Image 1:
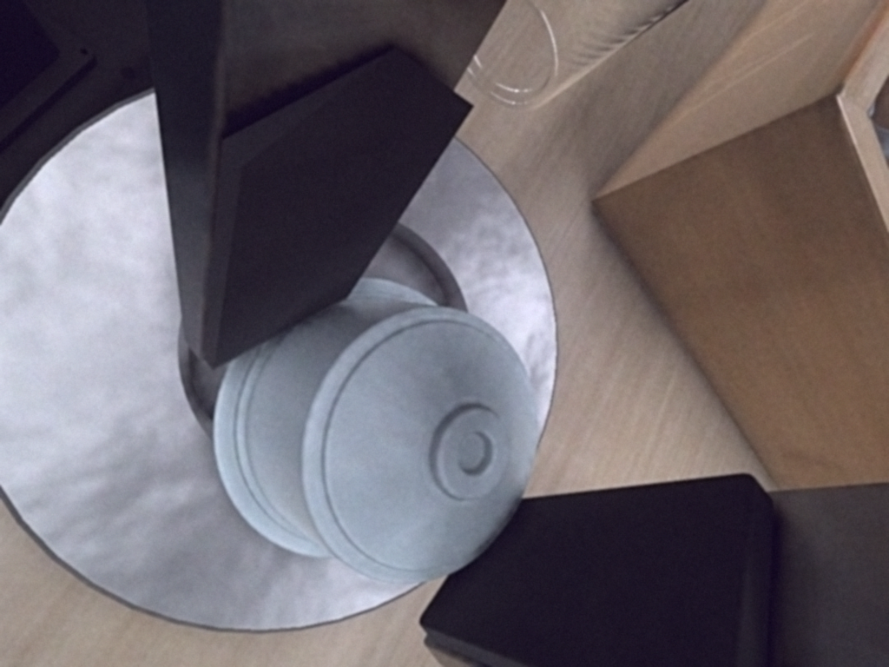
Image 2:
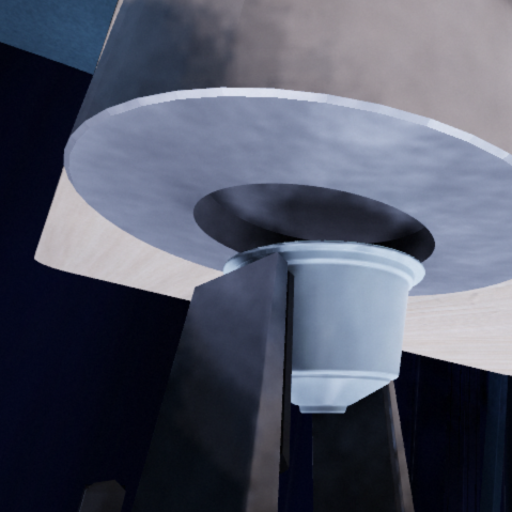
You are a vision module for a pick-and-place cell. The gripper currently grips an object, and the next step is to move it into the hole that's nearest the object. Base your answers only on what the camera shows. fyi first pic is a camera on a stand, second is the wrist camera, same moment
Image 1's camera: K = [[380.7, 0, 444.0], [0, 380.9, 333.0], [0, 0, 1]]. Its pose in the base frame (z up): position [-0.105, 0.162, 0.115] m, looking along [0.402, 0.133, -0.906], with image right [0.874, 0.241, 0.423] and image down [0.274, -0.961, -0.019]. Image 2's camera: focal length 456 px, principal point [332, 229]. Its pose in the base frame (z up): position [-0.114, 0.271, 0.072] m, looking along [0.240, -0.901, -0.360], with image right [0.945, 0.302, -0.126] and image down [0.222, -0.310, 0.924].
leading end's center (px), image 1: [369, 412]
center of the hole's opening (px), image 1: [348, 346]
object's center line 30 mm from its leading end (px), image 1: [449, 443]
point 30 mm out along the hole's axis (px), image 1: [390, 348]
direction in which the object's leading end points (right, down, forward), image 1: [-0.53, 0.04, 0.85]
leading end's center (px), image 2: [324, 271]
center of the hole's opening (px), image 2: [313, 239]
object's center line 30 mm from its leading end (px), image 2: [323, 385]
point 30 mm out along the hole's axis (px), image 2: [295, 361]
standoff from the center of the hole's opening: 4.1 mm
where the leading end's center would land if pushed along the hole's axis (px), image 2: [326, 257]
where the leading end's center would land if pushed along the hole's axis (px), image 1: [365, 409]
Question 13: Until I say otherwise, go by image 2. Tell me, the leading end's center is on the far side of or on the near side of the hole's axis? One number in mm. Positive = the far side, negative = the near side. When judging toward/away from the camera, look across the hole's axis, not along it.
13.3
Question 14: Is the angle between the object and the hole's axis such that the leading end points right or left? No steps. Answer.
left
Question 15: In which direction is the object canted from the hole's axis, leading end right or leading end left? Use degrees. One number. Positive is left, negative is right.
7
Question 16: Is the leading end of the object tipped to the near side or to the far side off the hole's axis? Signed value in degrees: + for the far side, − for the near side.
1
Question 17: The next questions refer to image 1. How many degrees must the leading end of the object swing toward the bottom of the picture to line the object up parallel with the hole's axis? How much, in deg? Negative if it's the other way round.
-1
